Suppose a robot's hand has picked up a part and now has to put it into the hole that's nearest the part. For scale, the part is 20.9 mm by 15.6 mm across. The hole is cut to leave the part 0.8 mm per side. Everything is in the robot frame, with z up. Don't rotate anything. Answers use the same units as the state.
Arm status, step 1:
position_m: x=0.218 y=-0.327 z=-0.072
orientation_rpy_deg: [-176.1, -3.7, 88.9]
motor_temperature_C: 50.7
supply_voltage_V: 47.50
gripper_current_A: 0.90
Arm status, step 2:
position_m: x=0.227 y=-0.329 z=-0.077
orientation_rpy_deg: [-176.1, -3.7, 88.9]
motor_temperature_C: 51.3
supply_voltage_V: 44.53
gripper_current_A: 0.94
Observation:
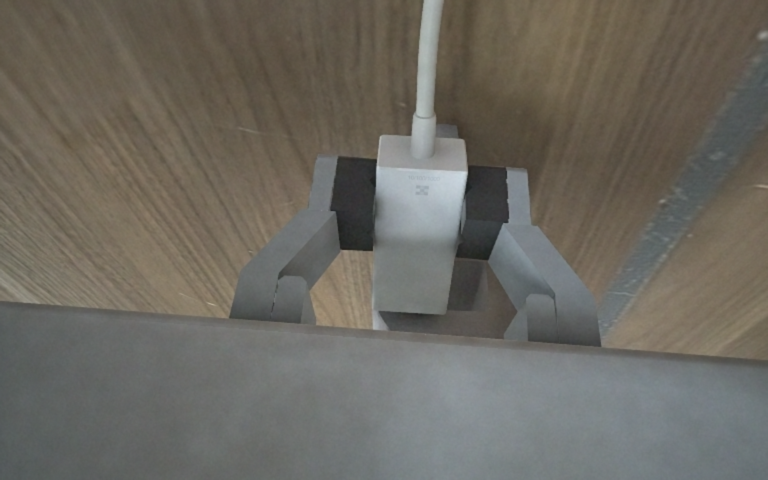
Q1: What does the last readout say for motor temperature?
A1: 51.3 C

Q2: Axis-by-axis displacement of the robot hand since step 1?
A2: x=0.009 y=-0.002 z=-0.005

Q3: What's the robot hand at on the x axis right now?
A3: 0.227
